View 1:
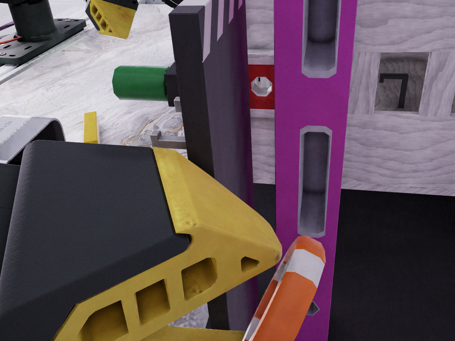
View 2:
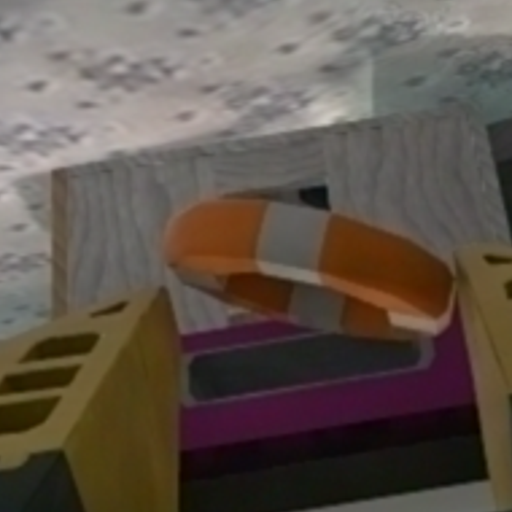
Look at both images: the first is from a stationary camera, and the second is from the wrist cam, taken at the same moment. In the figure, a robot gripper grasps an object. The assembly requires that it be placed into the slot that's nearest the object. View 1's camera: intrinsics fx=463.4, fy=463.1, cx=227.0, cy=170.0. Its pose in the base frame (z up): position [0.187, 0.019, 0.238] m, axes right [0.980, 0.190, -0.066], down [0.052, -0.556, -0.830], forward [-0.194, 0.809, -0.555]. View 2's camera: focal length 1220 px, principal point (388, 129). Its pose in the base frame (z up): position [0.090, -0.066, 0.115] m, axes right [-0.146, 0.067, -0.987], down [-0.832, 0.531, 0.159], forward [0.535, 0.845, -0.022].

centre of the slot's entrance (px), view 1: (313, 186)
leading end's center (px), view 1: (298, 258)
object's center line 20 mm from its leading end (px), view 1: (280, 303)
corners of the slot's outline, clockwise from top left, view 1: (301, 131), (330, 132), (323, 233), (298, 231)
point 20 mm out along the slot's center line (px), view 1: (311, 219)
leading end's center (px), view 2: (324, 305)
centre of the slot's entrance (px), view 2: (304, 360)
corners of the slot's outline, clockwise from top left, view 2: (186, 356), (415, 319), (423, 365), (189, 403)
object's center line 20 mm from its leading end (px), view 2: (312, 278)
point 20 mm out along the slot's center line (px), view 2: (290, 321)
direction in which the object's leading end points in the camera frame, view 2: [0.05, 0.36, 0.93]
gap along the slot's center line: 32.0 mm
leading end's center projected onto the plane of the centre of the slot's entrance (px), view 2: (342, 371)
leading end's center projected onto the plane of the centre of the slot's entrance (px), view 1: (303, 200)

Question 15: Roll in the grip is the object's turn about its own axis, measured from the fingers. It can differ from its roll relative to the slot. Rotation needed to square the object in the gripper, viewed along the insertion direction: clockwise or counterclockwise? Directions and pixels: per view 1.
Counterclockwise

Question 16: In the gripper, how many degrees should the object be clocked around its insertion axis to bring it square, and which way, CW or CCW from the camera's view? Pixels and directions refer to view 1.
19° CCW

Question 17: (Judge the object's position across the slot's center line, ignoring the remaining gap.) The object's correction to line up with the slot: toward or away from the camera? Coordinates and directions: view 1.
Toward

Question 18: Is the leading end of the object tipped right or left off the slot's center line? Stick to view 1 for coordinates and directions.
right

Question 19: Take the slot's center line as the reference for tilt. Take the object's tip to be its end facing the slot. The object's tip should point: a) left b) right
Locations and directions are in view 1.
a

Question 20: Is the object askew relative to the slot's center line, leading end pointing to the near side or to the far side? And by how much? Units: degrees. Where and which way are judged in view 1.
0 degrees

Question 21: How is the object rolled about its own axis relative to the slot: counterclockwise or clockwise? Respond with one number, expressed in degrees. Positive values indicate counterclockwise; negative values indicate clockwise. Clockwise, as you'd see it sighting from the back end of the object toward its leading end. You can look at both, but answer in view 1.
-21
